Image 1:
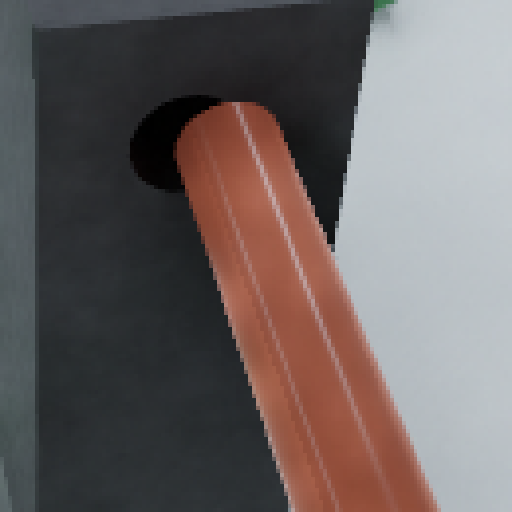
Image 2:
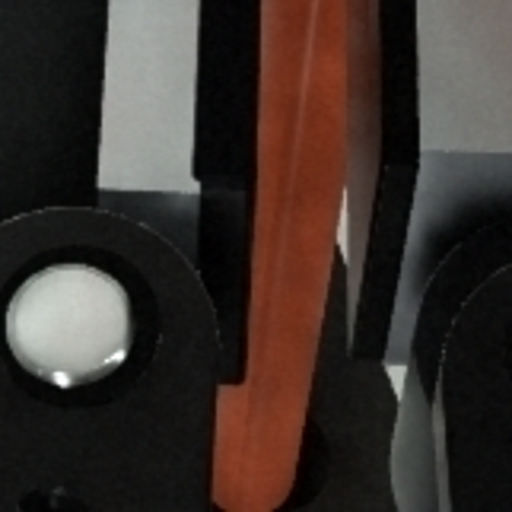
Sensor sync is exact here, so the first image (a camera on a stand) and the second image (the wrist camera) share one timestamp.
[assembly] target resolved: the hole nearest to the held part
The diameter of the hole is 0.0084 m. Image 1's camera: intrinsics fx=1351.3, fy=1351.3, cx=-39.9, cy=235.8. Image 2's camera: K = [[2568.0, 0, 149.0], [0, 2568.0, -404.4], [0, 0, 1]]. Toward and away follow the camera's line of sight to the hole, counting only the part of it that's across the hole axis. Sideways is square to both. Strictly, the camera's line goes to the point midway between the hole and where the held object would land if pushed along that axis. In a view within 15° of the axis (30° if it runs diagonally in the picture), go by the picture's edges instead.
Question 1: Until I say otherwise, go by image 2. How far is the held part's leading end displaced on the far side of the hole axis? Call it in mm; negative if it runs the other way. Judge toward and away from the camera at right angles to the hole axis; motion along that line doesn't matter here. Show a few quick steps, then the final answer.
Image 2: leading end at (247, 469), hole at (277, 458)
Image 1: leading end at (226, 143), hole at (186, 144)
Let g be the gap along the axis, d the offset away from image 2's camera, and s the offset to the right in image 2
s ≈ -2.1 mm
In image 2 it looks -1.5 mm out along the axis: 0.29 g + 0.96 d + 0.02 s = -1.5
In image 1 it looks 1.1 mm out along the axis: 0.62 g + 0.43 d - 0.66 s = 1.1
Solving: g = 0.7 mm, d = -1.7 mm
So: -1.7
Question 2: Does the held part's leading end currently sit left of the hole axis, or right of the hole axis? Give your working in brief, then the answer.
Leading end at (247, 469), hole at (277, 458)
Gap along the axis ≈ 0.8 mm
Pushed straight in, it lands at (246, 472)
Its miss has a component of 26.8 px left
Scale that way ≈ 12.68 px/mm
Offset = 26.8 / 12.68 = 2.1 mm
So: left
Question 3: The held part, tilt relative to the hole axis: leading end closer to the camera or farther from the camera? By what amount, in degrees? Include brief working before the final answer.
If it were straight, the held part would be seen about 17° from end-on
It's seen about 22° from end-on
Its rear end leans 22 - 17 = 5° farther from the camera, so its leading end points closer to the camera
So: closer, 5°
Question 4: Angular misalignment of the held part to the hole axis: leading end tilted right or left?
right
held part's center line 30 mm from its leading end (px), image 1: (360, 490)
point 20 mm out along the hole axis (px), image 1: (270, 330)
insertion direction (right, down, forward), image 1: [-0.12, -0.62, 0.78]
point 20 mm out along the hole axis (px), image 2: (299, 377)
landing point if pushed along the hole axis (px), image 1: (223, 137)
